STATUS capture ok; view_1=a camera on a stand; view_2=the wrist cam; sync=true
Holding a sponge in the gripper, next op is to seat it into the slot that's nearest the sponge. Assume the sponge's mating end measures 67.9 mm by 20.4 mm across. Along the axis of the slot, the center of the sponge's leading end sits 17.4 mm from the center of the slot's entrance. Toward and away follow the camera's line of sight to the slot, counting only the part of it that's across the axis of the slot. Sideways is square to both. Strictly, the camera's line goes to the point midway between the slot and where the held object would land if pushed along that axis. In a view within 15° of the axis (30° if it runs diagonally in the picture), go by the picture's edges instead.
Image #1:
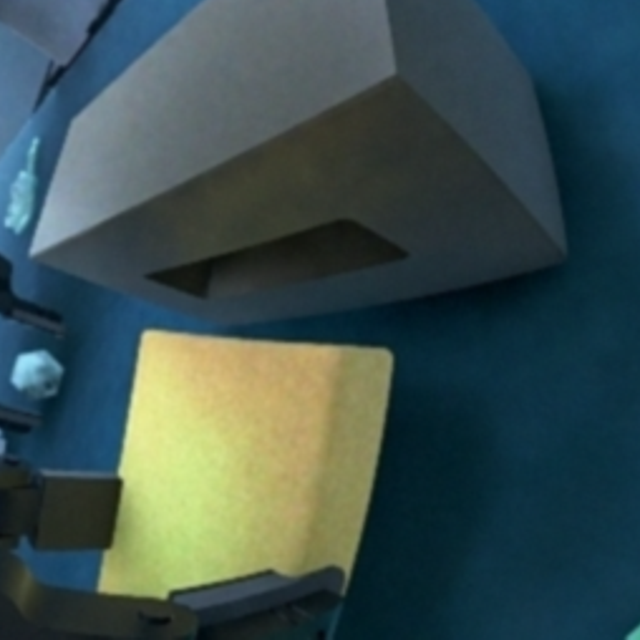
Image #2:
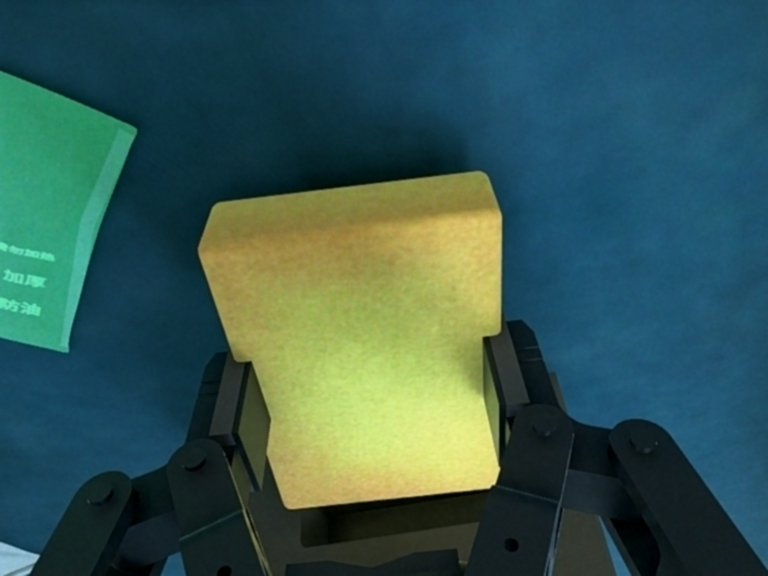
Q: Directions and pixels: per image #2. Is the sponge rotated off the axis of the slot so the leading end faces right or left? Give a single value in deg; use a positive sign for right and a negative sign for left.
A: -9
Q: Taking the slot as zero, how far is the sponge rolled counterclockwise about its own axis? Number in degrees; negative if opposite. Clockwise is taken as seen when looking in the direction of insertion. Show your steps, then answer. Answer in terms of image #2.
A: Across its leading end, its midline runs from [288, 484] to [494, 462]
Matched to the slot, that would run from [288, 483] to [494, 463]
So it's rolled about 0°
Final answer: 0
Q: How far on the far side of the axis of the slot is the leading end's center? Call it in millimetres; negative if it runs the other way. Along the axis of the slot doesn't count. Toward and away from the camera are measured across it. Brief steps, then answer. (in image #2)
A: Image #2: leading end at [390, 473], slot at [402, 497]
Image #1: leading end at [249, 340], slot at [258, 270]
Let g be the gap along the axis, d the offset away from image #2's camera, and s the offset to the right in image #2
s ≈ -0.1 mm
In image #2 it looks 8.2 mm out along the axis: 0.46 g + 0.89 d = 8.2
In image #1 it looks 16.5 mm out along the axis: 0.95 g + 0.12 d + 0.3 s = 16.5
Solving: g = 17.4 mm, d = 0.2 mm
Final answer: 0.2
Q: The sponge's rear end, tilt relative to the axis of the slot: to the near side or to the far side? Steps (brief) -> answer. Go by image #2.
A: Leading end at [390, 473]
50 mm back along its center line: [369, 363]
If it were straight, that would be at [349, 386]
The difference has a component of 13.4 px to the far side
At about 2.92 px/mm, that's 13.4 / 2.92 = 4.6 mm
Its rear end leans asin(4.6 / 50) = 5° that way, so its leading end points to the near side
Final answer: far side
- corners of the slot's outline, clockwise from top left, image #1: [139, 276], [347, 216], [414, 256], [205, 300]
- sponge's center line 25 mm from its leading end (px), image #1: [234, 444]
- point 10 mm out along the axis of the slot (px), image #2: [396, 484]
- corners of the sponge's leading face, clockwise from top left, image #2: [290, 458], [489, 437], [500, 489], [285, 512]
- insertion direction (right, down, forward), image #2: [0.23, 0.67, 0.71]
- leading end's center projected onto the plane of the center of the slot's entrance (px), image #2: [401, 497]
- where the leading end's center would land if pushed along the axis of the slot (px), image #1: [259, 270]
